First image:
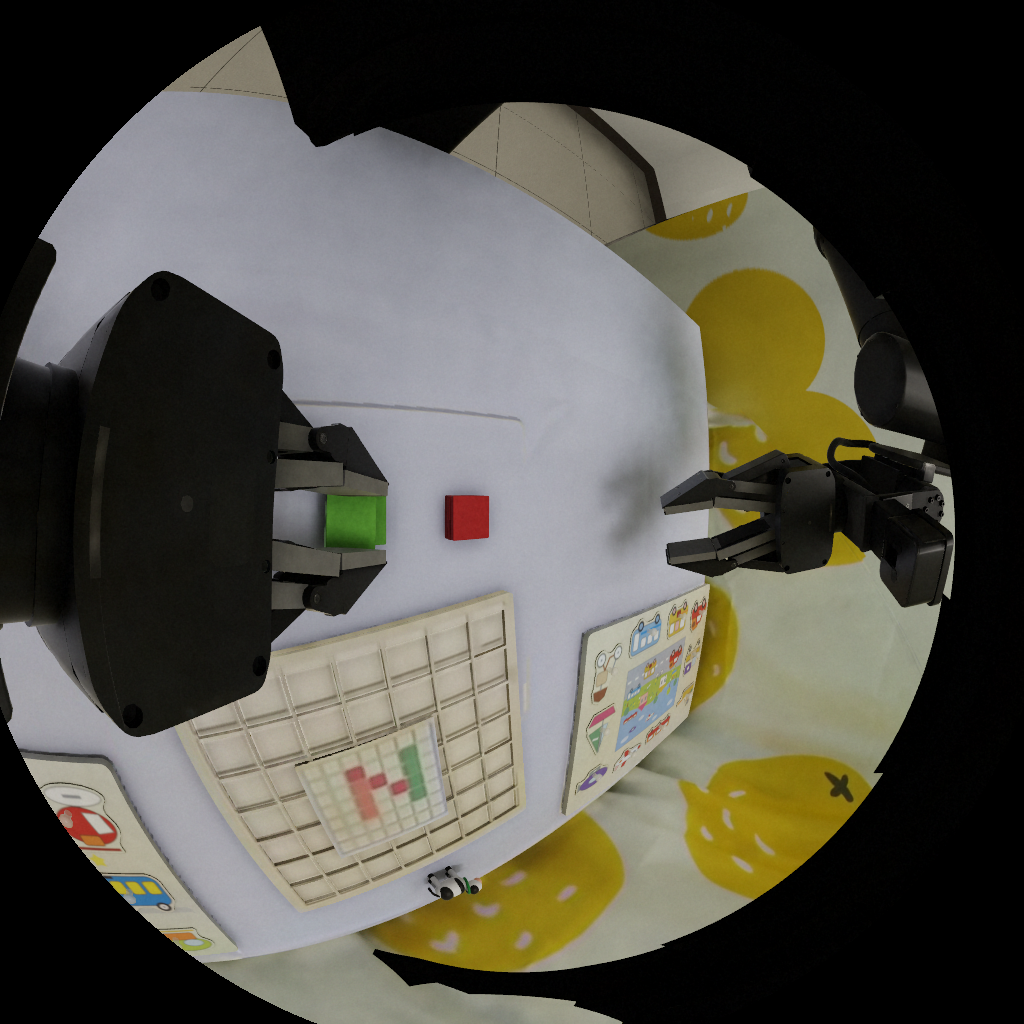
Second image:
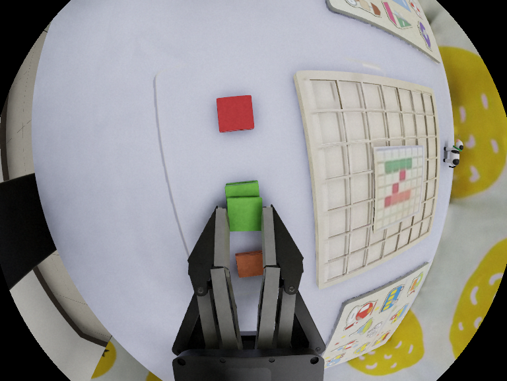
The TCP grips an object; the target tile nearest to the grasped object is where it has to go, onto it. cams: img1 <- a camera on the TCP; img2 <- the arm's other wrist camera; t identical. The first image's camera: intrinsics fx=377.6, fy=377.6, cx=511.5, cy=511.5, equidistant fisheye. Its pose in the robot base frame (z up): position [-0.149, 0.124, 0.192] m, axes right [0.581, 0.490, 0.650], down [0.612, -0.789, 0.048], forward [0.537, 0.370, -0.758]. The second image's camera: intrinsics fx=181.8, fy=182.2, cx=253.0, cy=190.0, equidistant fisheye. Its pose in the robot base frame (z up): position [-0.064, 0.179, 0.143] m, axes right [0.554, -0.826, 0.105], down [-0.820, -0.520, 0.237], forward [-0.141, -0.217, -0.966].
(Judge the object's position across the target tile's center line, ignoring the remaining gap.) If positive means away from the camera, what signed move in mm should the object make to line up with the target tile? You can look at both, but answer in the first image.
+8.2 mm
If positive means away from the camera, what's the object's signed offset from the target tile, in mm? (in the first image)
-8.2 mm
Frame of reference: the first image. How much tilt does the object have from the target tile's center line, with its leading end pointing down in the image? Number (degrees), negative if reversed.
5
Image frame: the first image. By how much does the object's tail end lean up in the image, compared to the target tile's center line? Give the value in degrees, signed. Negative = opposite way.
5
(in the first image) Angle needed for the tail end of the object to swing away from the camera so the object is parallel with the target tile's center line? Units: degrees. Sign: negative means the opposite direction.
-4
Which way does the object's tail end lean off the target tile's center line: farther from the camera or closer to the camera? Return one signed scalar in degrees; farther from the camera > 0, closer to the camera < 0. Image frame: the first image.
4
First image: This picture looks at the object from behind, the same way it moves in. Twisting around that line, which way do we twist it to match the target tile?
Counterclockwise.
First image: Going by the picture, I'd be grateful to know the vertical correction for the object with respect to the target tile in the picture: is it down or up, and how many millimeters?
Up, 2.4 mm
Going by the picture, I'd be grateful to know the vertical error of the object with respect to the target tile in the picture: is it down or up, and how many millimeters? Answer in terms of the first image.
Down, 2.4 mm
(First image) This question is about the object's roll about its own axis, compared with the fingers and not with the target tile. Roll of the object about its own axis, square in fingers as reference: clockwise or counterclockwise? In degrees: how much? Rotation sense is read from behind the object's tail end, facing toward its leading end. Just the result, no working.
0 degrees
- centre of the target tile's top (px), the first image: (362, 520)
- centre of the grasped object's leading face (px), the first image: (349, 522)
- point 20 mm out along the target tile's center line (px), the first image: (376, 523)
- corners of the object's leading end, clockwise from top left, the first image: (325, 493), (374, 497), (372, 549), (323, 549)
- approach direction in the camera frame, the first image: [-0.65, -0.05, 0.76]
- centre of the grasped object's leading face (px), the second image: (245, 214)
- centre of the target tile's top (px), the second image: (243, 201)
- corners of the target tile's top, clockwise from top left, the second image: (224, 186), (258, 182), (261, 214), (228, 218)
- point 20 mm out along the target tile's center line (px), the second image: (244, 209)
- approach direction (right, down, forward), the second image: [-0.10, -0.24, 0.97]
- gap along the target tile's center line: 5.5 mm
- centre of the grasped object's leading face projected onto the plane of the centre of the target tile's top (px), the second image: (244, 211)
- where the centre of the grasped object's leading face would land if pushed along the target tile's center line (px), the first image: (346, 521)
